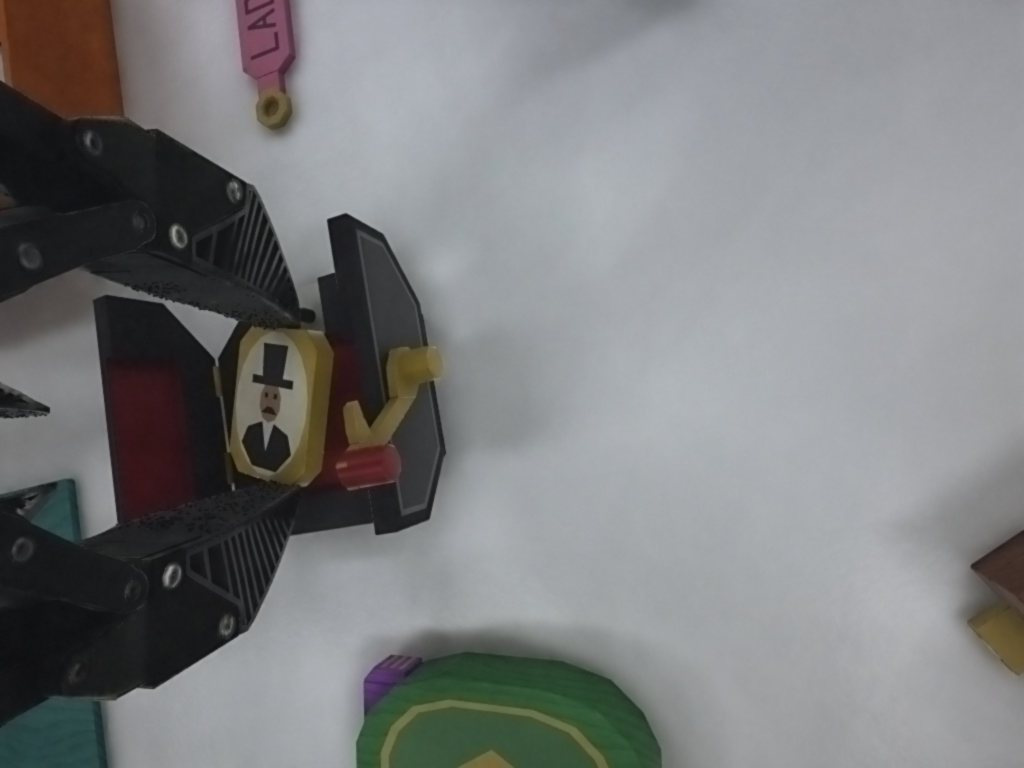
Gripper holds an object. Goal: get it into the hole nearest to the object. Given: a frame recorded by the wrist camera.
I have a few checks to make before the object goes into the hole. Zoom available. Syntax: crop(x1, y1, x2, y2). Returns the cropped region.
crop(160, 240, 500, 580)
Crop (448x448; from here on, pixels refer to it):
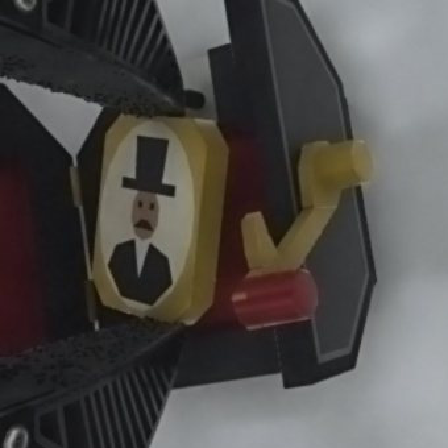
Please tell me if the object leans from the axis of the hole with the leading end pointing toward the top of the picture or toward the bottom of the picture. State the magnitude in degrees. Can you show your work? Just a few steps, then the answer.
Leading end at [169, 215]
10 mm back along its center line: [133, 215]
If it were straight, that would be at [141, 215]
The difference has a component of 0.4 px toward the bottom of the picture
At about 4.31 px/mm, that's 0.4 / 4.31 = 0.1 mm
Its tail end leans asin(0.1 / 10) = 1° that way, so its leading end points toward the top of the picture
Answer: Up, 1°
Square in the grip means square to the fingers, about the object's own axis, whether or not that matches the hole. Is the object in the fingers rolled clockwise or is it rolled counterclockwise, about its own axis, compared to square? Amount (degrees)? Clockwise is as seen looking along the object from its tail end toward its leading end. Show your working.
Across its leading end, its midline runs from [159, 313] to [180, 117]
Square in the fingers, that would run from [168, 315] to [171, 117]
So it's rolled about 8° clockwise
Answer: Clockwise, 8°
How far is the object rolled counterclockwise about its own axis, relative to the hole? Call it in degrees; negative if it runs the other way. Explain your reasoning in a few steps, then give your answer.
Across its leading end, its midline runs from [159, 313] to [180, 117]
Matched to the hole, that would run from [181, 314] to [159, 120]
So it's rolled about 19° clockwise
Answer: -19
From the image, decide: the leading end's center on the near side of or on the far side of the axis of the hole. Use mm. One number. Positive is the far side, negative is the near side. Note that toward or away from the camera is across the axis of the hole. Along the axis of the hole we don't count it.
2.5
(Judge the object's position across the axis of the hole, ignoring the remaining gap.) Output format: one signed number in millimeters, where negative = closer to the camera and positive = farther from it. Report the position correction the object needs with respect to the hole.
-2.5
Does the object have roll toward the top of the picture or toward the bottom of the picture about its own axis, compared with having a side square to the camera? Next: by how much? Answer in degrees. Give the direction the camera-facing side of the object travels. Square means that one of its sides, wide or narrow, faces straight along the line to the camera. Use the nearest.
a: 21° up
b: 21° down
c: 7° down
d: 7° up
c
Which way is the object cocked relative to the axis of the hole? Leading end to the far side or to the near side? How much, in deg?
Near side, 14°
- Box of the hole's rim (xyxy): [133, 127, 283, 336]
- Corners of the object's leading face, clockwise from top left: [131, 112], [233, 122], [211, 329], [113, 298]
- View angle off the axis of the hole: 36°
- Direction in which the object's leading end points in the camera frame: [0.54, 0.03, 0.84]
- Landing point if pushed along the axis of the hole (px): [197, 216]
